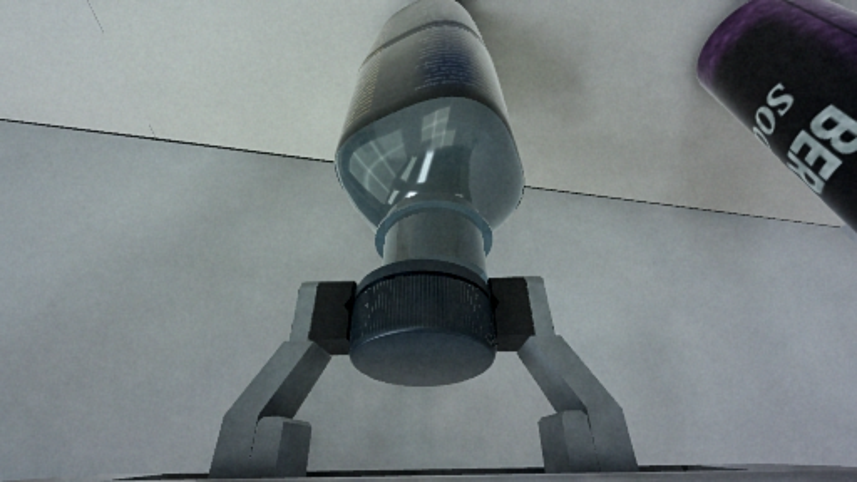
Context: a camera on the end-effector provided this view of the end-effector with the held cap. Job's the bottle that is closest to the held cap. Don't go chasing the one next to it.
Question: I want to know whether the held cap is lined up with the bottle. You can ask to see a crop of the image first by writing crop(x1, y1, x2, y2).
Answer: crop(320, 230, 530, 440)
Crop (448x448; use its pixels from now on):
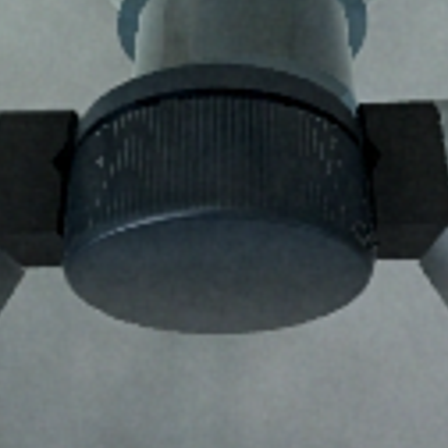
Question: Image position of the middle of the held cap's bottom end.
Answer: (219, 149)
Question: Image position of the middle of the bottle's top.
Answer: (243, 123)
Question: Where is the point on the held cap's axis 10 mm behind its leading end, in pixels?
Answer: (218, 216)
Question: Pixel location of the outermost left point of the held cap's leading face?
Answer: (78, 150)
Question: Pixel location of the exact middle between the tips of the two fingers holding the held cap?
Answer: (218, 112)
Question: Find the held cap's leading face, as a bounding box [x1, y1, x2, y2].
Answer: [77, 63, 360, 214]
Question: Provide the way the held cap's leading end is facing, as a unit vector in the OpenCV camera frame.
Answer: [-0.01, -0.76, 0.65]
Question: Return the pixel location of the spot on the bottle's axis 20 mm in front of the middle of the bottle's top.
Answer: (246, 260)
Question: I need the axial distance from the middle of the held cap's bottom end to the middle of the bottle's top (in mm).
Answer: 4
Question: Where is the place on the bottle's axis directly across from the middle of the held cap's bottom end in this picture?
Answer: (244, 150)
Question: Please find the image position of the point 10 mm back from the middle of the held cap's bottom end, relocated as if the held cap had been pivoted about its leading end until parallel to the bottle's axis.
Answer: (218, 217)
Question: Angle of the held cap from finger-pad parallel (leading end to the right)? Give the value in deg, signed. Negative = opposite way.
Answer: 0
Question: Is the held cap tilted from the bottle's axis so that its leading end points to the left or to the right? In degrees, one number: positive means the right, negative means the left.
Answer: 0
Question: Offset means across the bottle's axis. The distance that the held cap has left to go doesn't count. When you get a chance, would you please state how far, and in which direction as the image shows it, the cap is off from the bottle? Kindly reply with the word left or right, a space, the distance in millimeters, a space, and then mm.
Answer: left 3 mm
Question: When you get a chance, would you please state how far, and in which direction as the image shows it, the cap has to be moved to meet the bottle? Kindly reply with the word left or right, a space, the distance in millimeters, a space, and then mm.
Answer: right 3 mm
